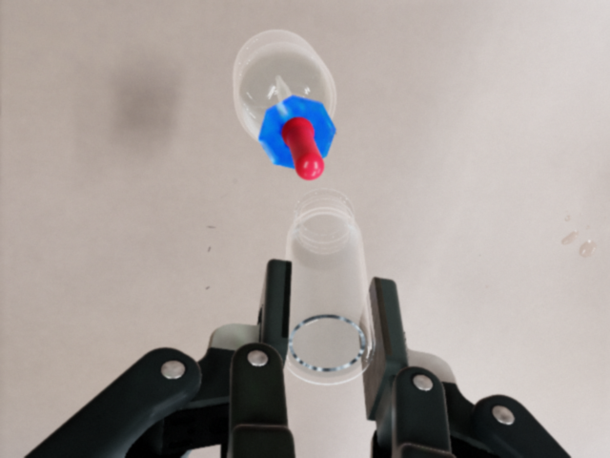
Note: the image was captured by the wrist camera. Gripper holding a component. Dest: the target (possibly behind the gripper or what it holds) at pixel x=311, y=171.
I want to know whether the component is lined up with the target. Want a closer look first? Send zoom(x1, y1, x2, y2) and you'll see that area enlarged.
zoom(270, 140, 400, 270)
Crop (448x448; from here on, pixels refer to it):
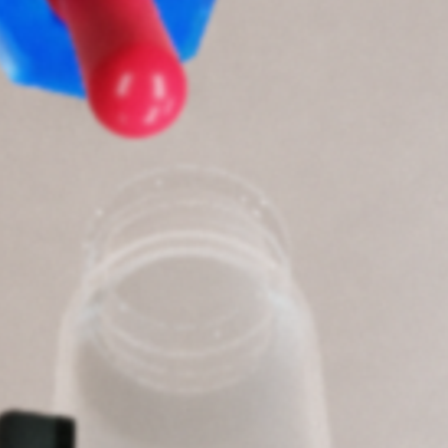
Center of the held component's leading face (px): [185, 254]
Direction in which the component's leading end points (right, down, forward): [0.02, -0.54, 0.84]

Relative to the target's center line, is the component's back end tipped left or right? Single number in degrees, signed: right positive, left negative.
-9

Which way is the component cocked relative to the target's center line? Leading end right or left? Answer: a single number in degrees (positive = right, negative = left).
9
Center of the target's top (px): [143, 107]

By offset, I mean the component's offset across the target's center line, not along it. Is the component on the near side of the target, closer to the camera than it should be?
No

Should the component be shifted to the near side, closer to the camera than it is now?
Yes
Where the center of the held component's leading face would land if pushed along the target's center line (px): [146, 141]
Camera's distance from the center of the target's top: 23.7 cm
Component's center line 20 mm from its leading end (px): [188, 354]
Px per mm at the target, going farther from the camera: 7.3

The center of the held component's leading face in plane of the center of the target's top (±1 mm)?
No
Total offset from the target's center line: 4.7 mm
